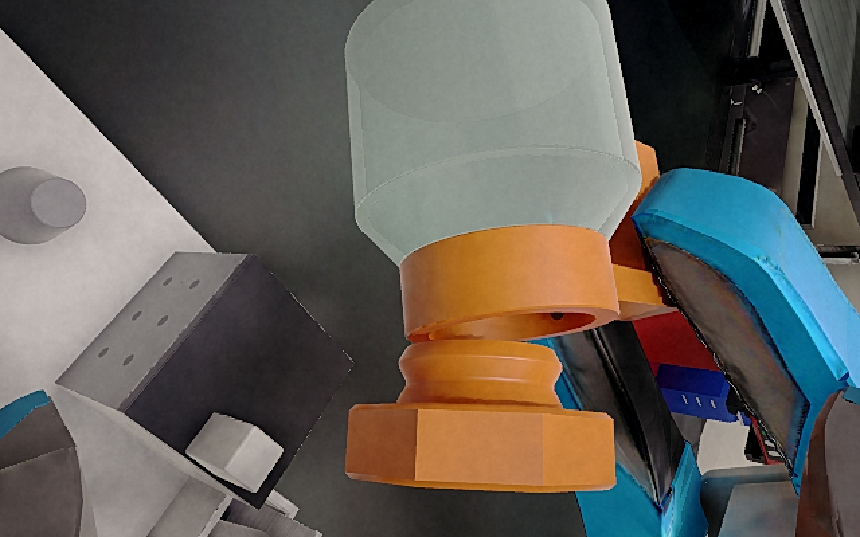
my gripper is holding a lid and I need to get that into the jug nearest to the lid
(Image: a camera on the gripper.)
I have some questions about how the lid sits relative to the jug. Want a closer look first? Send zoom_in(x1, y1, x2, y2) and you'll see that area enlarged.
zoom_in(180, 77, 640, 537)
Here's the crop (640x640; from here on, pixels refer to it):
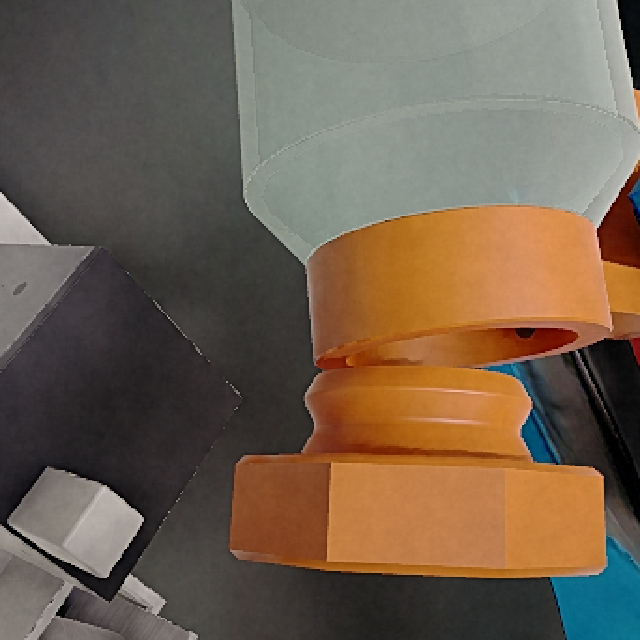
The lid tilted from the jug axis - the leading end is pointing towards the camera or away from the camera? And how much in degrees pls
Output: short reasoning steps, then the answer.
If it were straight, the lid would be seen about 83° from end-on
It's seen about 82° from end-on
Its rear end leans 83 - 82 = 1° towards the camera, so its leading end points away from the camera
So: 1° away
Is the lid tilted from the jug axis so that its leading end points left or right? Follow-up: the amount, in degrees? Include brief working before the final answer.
Leading end at (417, 381)
20 mm back along its center line: (414, 537)
If it were straight, that would be at (434, 536)
The difference has a component of 19.5 px left
At about 7.82 px/mm, that's 19.5 / 7.82 = 2.5 mm
Its rear end leans asin(2.5 / 20) = 7° that way, so its leading end points right
So: 7° right
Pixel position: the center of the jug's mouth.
(460, 351)
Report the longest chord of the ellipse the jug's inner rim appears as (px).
236
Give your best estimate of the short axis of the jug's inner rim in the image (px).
34
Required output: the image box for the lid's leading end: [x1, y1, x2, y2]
[309, 363, 526, 395]
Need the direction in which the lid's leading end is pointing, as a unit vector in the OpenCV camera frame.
[0.04, -0.96, 0.27]
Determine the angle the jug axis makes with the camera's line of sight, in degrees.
82
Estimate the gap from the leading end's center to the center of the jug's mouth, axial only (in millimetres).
3.6
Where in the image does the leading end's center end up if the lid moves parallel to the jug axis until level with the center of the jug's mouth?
(414, 355)
